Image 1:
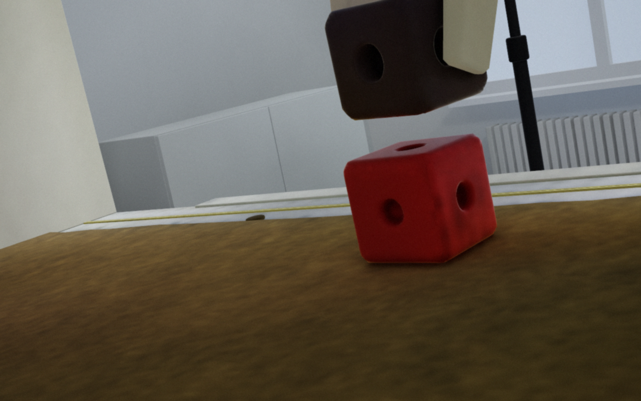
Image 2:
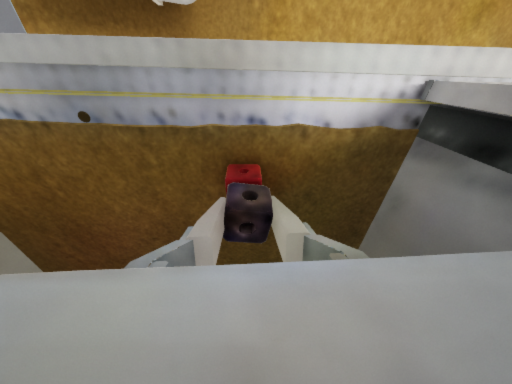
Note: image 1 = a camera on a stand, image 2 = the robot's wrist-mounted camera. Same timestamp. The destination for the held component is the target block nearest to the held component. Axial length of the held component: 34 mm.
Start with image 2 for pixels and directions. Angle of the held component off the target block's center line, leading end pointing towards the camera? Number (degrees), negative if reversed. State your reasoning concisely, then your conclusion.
If it were straight, the held component would be seen about 36° from end-on
It's seen about 38° from end-on
Its back end leans 38 - 36 = 2° farther from the camera, so its leading end points closer to the camera
So: +2
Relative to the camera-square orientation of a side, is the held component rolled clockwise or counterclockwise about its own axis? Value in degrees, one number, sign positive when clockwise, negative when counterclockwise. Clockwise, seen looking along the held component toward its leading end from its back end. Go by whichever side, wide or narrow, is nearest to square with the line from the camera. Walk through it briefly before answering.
Across its leading end, its midline runs from (227, 197) to (265, 200)
Square to the camera, that would run from (227, 199) to (265, 198)
So it's rolled about 9° clockwise
So: +9
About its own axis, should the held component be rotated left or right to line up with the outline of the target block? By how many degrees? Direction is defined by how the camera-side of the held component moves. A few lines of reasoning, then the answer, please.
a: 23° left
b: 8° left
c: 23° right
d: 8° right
Across its leading end, its midline runs from (227, 197) to (265, 200)
Matched to the target block, that would run from (227, 199) to (265, 198)
So it's rolled about 8° right
So: b
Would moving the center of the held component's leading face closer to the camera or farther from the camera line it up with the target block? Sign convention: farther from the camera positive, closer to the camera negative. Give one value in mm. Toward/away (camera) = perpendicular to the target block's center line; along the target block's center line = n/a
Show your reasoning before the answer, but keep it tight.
Image 2: leading end at (246, 199), target block at (243, 195)
Image 1: leading end at (417, 106), target block at (411, 146)
Let g be the gap along the axis, d the offset away from image 2's camera, and s the offset to the right in image 2
s ≈ 2.3 mm
In image 2 it looks 3.5 mm out along the axis: 0.56 g + 0.83 d - 0.01 s = 3.5
In image 1 it looks 11.8 mm out along the axis: 0.99 g - 0.11 d - 0.08 s = 11.8
Solving: g = 11.7 mm, d = -3.6 mm
So: +3.6
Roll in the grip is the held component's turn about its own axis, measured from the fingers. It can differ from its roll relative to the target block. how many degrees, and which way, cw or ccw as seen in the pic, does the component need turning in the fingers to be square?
9° ccw
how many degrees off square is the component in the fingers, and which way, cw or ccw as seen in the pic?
9° cw
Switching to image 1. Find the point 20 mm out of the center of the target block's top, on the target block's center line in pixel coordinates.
(399, 83)
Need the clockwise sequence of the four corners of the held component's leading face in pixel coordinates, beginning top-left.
(342, 122), (413, 98), (492, 90), (421, 116)
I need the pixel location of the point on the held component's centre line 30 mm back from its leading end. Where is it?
(397, 10)
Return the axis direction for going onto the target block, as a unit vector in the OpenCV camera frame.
[0.20, 0.97, 0.17]
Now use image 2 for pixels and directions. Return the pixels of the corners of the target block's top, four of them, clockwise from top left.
(225, 180), (261, 179), (260, 208), (227, 208)
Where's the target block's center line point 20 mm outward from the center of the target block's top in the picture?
(244, 208)
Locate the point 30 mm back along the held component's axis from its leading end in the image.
(247, 224)
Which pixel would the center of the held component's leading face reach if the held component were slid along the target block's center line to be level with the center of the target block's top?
(246, 191)
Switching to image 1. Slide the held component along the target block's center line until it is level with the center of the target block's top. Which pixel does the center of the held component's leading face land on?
(423, 143)
